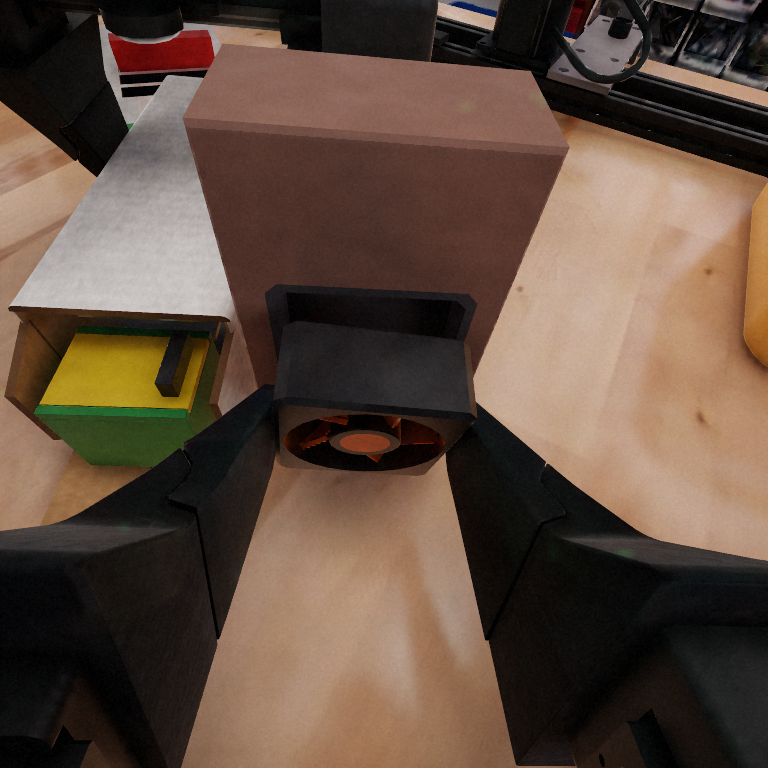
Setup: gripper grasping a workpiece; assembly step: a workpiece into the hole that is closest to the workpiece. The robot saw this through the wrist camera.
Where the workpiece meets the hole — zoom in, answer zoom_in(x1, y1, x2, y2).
zoom_in(230, 130, 600, 500)
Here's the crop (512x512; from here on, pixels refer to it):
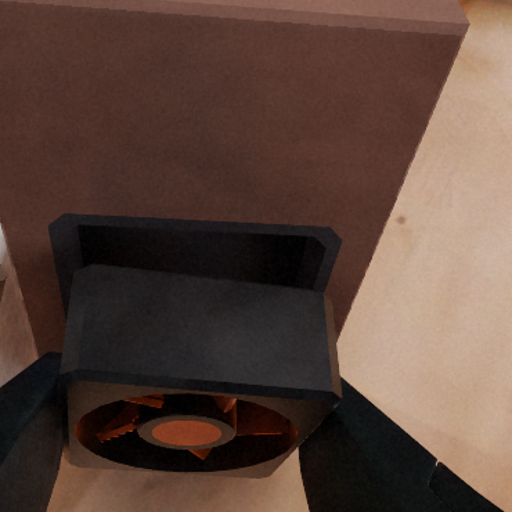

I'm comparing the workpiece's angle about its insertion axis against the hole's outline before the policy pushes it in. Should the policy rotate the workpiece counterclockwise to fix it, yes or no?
Yes.

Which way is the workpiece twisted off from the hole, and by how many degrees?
Clockwise, 6°

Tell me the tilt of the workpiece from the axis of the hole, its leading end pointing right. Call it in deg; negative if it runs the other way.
1

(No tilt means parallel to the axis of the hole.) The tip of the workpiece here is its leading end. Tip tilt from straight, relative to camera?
7° toward the camera.

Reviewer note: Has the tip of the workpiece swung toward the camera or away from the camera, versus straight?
The tip has swung 7° toward the camera.

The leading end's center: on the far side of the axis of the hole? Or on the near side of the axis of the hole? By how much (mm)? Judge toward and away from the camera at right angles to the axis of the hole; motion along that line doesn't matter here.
far side, 0.6 mm

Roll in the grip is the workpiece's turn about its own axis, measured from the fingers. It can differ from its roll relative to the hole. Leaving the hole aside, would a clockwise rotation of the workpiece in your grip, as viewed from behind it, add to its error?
Yes

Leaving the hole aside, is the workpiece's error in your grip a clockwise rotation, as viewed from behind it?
Yes

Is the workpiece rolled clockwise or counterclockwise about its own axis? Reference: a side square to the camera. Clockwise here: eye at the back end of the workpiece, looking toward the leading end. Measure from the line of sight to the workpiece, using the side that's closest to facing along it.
clockwise
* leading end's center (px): (189, 337)
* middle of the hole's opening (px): (191, 314)
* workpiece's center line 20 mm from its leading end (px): (186, 439)
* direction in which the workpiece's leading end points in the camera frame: [0.00, -0.88, 0.48]
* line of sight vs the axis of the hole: 51 degrees
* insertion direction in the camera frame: [-0.01, -0.82, 0.58]
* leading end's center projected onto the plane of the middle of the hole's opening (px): (189, 316)
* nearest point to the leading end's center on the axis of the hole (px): (191, 336)
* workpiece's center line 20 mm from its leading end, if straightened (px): (188, 433)
